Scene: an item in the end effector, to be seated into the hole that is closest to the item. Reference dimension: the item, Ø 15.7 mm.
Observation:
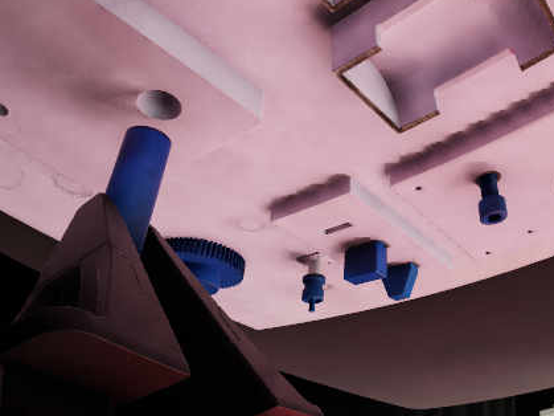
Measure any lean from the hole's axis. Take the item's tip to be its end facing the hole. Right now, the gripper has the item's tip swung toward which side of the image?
Right
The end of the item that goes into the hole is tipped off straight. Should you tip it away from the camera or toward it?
away
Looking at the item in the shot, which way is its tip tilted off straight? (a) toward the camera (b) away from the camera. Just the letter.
a
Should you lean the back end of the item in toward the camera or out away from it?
toward
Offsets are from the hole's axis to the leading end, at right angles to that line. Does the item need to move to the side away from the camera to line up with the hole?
Yes
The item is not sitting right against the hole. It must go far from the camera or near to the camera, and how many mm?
Far from the camera, by 9.7 mm.
